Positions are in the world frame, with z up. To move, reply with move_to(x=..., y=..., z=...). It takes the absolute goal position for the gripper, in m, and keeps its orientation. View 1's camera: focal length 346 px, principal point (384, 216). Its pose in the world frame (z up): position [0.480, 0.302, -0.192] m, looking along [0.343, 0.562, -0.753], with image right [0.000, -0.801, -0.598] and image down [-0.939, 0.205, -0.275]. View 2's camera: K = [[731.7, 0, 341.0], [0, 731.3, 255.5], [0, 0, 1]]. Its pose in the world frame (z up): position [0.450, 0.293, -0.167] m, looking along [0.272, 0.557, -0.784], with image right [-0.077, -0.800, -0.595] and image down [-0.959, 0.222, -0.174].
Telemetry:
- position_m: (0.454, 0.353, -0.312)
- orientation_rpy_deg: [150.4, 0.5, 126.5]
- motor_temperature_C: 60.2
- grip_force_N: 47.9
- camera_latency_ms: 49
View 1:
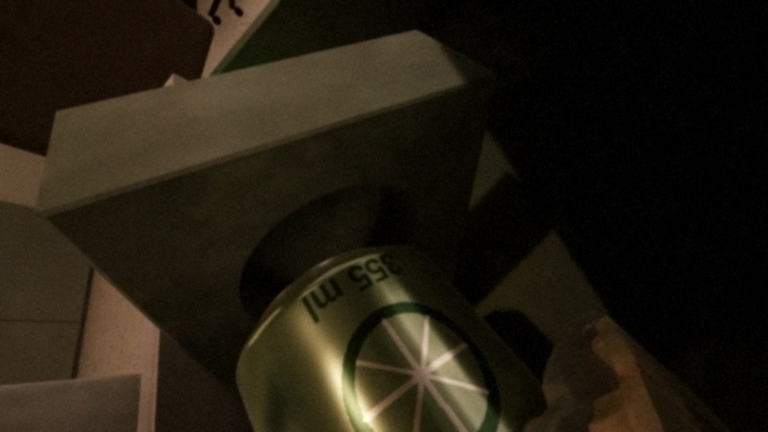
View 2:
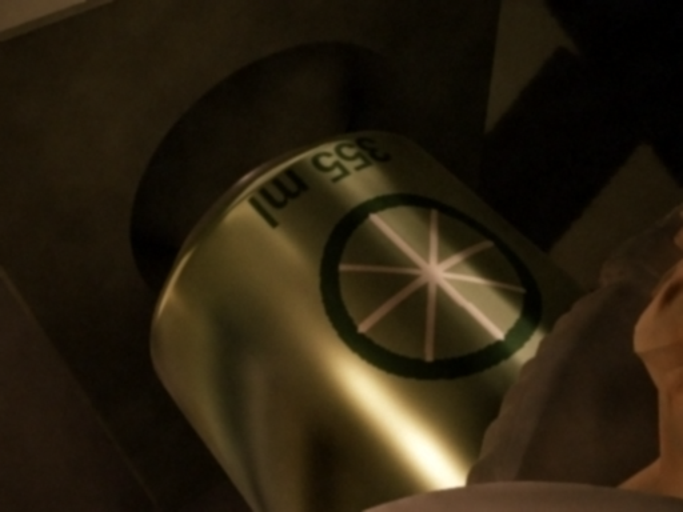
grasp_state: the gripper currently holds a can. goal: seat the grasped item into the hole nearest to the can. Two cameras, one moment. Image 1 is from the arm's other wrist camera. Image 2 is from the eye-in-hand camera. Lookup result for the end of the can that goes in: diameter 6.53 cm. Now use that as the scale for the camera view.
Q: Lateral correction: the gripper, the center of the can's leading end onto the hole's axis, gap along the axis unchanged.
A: move_to(x=0.458, y=0.348, z=-0.319)
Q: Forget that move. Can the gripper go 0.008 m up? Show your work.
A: Now at (0.454, 0.353, -0.312)
Move by (0.000, 0.000, 0.008)
x: 0.454 + 0.000 = 0.454
y: 0.353 + 0.000 = 0.353
z: -0.312 + 0.008 = -0.304
So: move_to(x=0.454, y=0.353, z=-0.304)
